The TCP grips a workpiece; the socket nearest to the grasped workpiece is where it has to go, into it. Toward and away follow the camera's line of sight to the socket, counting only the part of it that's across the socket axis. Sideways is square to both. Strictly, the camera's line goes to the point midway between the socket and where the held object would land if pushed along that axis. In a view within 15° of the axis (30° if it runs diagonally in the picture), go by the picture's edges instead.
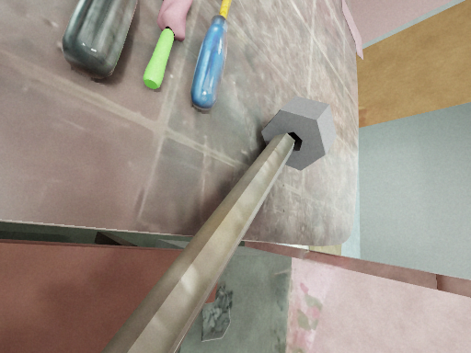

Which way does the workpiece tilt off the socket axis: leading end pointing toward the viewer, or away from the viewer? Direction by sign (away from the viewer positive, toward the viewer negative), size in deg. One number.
7.4
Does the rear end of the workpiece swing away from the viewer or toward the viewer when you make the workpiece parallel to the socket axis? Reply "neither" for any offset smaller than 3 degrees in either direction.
Away
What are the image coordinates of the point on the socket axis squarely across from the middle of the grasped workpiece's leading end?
(288, 145)
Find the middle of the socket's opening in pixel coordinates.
(291, 142)
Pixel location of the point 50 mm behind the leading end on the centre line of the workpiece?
(266, 168)
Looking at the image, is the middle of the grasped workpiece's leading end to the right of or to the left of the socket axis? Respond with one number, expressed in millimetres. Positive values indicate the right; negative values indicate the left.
-4.8
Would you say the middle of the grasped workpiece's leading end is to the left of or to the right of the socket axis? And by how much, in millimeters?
Left, 4.8 mm
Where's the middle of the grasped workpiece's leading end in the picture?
(284, 142)
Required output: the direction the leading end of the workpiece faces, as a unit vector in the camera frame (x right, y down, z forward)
[0.46, -0.54, 0.71]
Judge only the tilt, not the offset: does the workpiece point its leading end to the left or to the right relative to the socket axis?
Left
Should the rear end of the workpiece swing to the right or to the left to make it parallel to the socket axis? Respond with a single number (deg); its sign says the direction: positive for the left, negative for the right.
4.0
